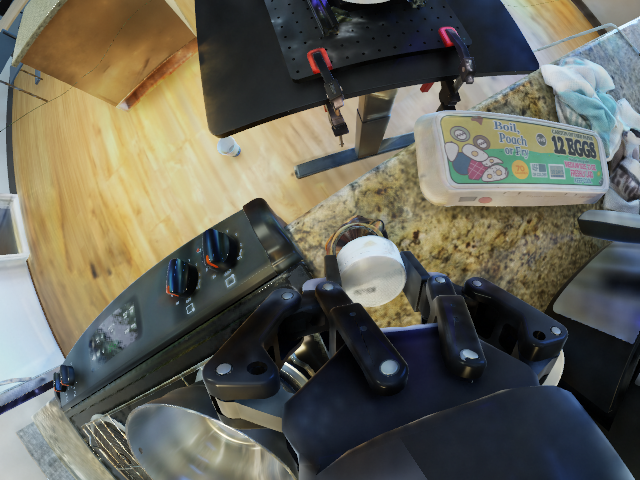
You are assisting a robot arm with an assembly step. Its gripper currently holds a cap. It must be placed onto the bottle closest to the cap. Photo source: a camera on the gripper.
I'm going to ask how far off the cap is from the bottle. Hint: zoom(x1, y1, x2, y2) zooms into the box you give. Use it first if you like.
zoom(320, 190, 430, 300)
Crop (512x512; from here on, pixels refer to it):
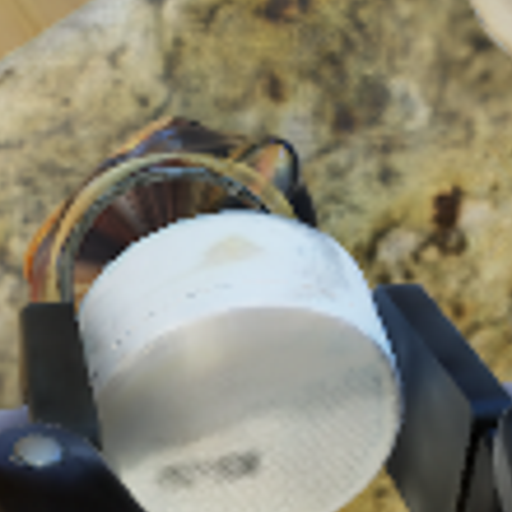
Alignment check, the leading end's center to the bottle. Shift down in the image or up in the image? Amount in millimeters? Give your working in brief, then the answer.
Leading end at (223, 341), bottle at (180, 290)
Gap along the axis ≈ 11.0 mm
Pushed straight on, it lands at (218, 332)
Its miss has a component of 41.8 px down in the image
Scale that way ≈ 7.06 px/mm
Offset = 41.8 / 7.06 = 5.9 mm
Answer: up, 5.9 mm
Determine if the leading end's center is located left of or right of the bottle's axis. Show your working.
Leading end at (223, 341), bottle at (180, 290)
Gap along the axis ≈ 11.0 mm
Pushed straight on, it lands at (218, 332)
Its miss has a component of 38.4 px right
Scale that way ≈ 7.06 px/mm
Offset = 38.4 / 7.06 = 5.4 mm
Answer: right
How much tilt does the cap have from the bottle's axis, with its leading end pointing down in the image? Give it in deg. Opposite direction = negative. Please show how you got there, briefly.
Leading end at (223, 341)
10 mm back along its center line: (236, 389)
If it were straight, that would be at (228, 351)
The difference has a component of 39.4 px down in the image
At about 7.86 px/mm, that's 39.4 / 7.86 = 5.0 mm
Its tail end leans asin(5.0 / 10) = 30° that way, so its leading end points up in the image
Answer: -30
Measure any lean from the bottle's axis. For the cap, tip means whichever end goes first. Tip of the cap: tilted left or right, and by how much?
Left by 6°
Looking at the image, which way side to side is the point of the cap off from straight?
Left
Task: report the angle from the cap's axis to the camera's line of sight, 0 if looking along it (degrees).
39°
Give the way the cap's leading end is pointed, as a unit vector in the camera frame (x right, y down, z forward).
[-0.02, -0.54, 0.84]
